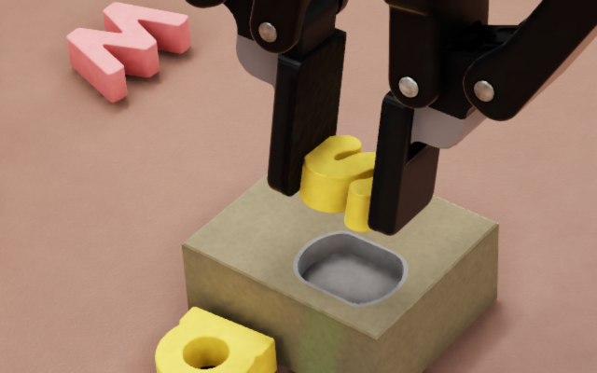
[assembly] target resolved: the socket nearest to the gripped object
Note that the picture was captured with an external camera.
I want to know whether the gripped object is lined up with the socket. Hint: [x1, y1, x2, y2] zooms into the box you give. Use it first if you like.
[280, 80, 500, 300]
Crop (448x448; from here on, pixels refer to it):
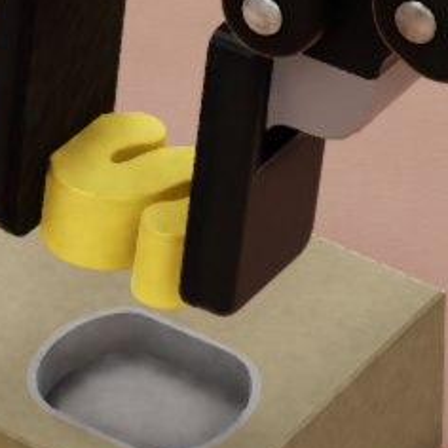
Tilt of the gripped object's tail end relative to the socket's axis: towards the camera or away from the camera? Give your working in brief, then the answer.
If it were straight, the gripped object would be seen about 51° from end-on
It's seen about 55° from end-on
Its tail end leans 55 - 51 = 4° away from the camera, so its bottom points towards the camera
=> Away
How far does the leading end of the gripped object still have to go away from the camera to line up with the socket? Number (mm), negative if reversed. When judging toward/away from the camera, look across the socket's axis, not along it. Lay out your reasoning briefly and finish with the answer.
Bottom at (143, 246), socket at (143, 381)
Gap along the axis ≈ 22.6 mm
Pushed straight in, it lands at (148, 389)
Its miss has a component of 7.6 px towards the camera
Scale that way ≈ 5.4 px/mm
Offset = 7.6 / 5.4 = 1.4 mm
=> 1.4
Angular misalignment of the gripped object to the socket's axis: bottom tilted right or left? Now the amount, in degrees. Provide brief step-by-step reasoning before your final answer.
Bottom at (143, 246)
10 mm back along its center line: (153, 176)
If it were straight, that would be at (140, 180)
The difference has a component of 13.0 px right
At about 8.53 px/mm, that's 13.0 / 8.53 = 1.5 mm
Its tail end leans asin(1.5 / 10) = 9° that way, so its bottom points left
=> 9° left
